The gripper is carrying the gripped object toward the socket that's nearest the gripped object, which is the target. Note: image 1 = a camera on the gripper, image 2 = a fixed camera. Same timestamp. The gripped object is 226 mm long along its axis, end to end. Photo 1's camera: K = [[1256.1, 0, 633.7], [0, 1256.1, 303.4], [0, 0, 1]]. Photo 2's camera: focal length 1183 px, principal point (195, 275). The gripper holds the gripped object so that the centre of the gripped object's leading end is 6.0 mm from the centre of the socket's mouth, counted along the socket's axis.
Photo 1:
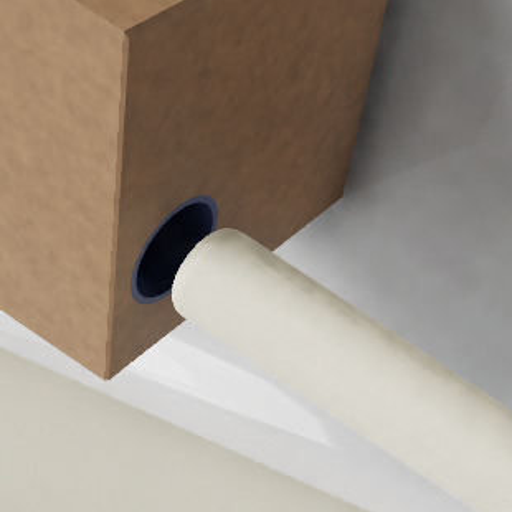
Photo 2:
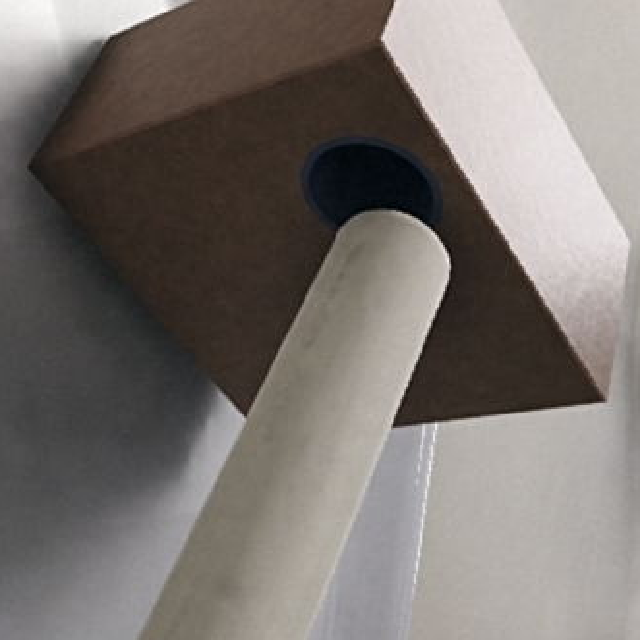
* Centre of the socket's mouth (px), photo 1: (175, 250)
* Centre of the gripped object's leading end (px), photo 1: (196, 263)
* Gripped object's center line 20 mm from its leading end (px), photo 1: (316, 342)
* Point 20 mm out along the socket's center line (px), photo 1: (288, 325)
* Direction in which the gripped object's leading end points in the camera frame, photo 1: [-0.84, -0.55, 0.04]
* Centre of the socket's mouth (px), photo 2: (370, 193)
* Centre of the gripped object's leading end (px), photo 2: (397, 245)
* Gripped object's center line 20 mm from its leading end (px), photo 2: (344, 366)
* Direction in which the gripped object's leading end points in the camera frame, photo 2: [0.40, -0.68, 0.62]
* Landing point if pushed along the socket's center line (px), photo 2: (408, 212)
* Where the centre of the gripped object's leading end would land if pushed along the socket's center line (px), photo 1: (162, 240)

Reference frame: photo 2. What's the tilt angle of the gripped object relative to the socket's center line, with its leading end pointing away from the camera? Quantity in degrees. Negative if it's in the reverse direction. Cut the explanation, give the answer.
+1

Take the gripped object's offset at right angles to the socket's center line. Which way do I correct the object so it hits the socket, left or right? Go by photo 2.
left

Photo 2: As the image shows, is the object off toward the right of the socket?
Yes

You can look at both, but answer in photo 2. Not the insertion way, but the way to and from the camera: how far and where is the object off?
1.1 mm too far from the camera

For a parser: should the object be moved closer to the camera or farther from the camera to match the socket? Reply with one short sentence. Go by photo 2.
It should be moved closer to the camera.
